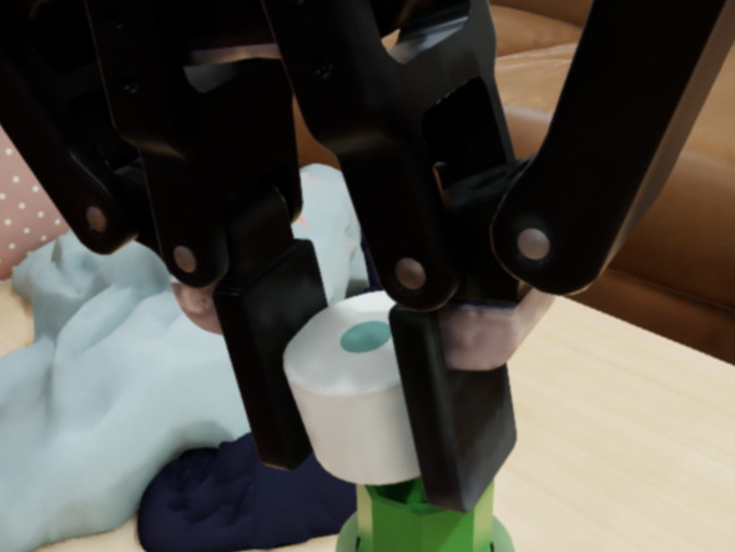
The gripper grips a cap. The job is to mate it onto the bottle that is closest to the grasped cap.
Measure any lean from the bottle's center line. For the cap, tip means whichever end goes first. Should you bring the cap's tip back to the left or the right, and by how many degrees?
The left, 12°
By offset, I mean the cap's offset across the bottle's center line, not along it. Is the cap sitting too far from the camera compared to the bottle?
Yes
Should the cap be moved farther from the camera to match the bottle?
No
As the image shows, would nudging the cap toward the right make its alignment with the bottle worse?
No
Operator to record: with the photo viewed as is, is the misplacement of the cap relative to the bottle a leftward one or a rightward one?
Leftward
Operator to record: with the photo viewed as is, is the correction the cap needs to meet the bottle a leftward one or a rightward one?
Rightward
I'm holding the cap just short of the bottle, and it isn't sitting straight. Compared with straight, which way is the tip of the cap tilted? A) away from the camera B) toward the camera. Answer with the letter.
A
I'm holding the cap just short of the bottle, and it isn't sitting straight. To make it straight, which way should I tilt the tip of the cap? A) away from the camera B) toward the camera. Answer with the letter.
B
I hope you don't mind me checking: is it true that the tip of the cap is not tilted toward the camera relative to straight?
Yes
